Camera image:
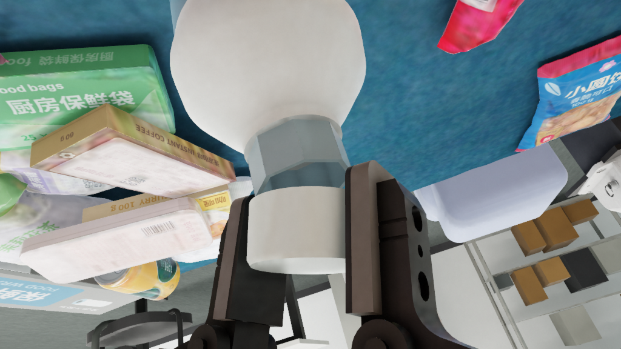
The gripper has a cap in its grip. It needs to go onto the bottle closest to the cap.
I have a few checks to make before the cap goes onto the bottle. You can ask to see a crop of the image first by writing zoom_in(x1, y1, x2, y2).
zoom_in(230, 110, 400, 280)
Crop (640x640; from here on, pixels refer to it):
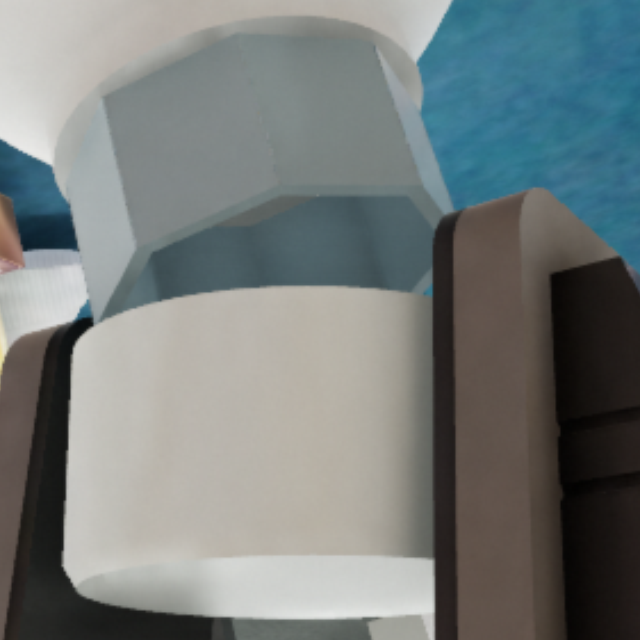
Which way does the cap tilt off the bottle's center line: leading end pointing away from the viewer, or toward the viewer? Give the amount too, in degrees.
Toward, 7°
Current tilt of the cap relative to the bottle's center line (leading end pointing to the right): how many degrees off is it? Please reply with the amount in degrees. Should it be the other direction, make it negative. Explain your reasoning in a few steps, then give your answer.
Leading end at (304, 363)
10 mm back along its center line: (305, 490)
If it were straight, that would be at (337, 481)
The difference has a component of 33.9 px to the left
At about 13.27 px/mm, that's 33.9 / 13.27 = 2.6 mm
Its rear end leans asin(2.6 / 10) = 15° that way, so its leading end points to the right
=> 15
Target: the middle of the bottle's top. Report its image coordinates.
(282, 285)
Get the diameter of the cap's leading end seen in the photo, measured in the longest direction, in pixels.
462 px
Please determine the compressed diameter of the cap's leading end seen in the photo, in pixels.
134 px
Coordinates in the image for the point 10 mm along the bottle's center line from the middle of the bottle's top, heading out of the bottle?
(314, 397)
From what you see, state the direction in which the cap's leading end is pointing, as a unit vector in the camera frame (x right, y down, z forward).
[-0.01, -0.93, 0.36]
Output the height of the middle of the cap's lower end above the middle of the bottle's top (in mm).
6.7 mm
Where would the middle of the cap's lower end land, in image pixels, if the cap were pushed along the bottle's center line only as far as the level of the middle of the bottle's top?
(284, 289)
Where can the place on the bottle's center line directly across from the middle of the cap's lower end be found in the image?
(303, 359)
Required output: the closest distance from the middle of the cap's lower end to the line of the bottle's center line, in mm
0.8 mm
